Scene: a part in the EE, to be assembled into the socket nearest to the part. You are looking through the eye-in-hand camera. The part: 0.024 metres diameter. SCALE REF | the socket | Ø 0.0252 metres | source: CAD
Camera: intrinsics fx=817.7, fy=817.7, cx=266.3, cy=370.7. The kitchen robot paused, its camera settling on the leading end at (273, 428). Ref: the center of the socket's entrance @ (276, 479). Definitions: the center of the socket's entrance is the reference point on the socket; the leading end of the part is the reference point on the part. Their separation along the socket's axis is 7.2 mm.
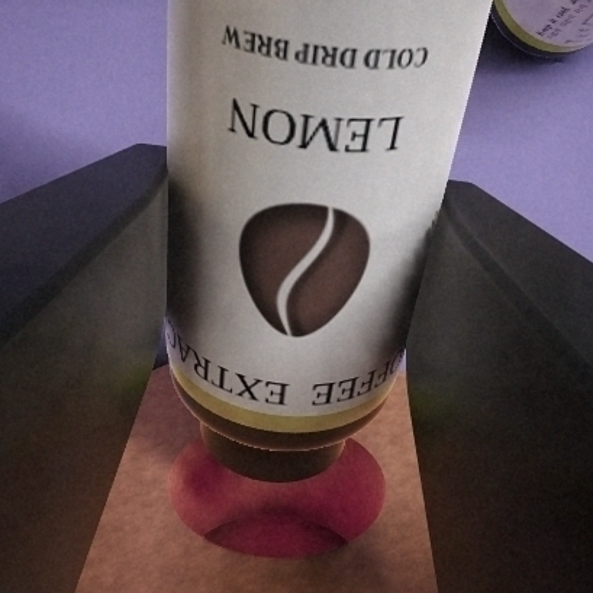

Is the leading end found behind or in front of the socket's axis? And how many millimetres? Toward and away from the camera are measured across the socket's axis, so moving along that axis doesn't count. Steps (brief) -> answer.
Leading end at (273, 428), socket at (276, 479)
Gap along the axis ≈ 7.2 mm
Pushed straight in, it lands at (271, 479)
Its miss has a component of 0.1 px away from the viewer
Scale that way ≈ 5.5 px/mm
Offset = 0.1 / 5.5 = 0.0 mm
So: 0.0 mm

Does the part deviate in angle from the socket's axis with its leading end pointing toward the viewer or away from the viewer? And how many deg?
9° away

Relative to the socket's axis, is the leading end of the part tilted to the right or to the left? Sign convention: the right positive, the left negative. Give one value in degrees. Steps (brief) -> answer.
Leading end at (273, 428)
30 mm back along its center line: (304, 182)
If it were straight, that would be at (281, 160)
The difference has a component of 22.7 px to the right
At about 11.21 px/mm, that's 22.7 / 11.21 = 2.0 mm
Its tail end leans asin(2.0 / 30) = 4° that way, so its leading end points to the left
So: -4

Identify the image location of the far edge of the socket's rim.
(278, 417)

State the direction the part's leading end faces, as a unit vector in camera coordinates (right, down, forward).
[-0.08, 0.76, 0.64]
